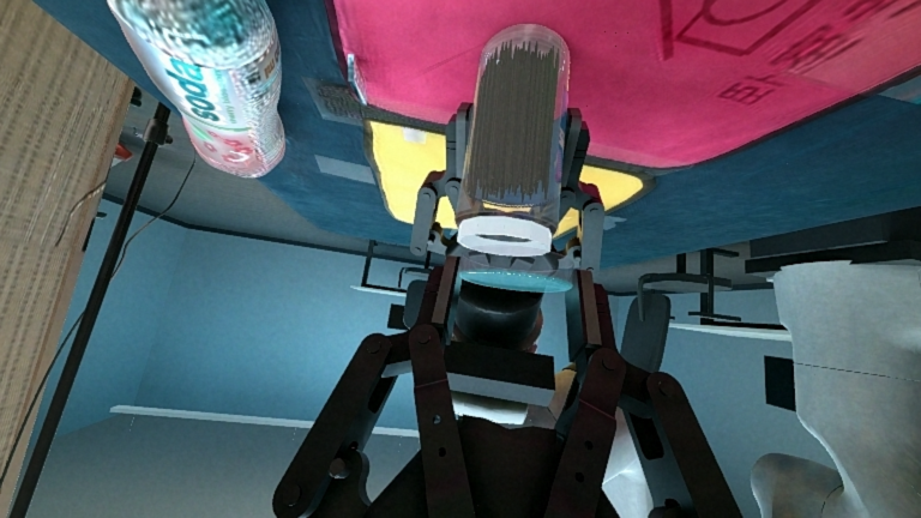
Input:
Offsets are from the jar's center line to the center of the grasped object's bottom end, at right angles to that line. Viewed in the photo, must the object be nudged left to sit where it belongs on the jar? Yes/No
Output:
Yes

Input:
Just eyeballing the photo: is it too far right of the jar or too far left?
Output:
It's too far right.

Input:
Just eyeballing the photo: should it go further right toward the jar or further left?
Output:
It should go further left.
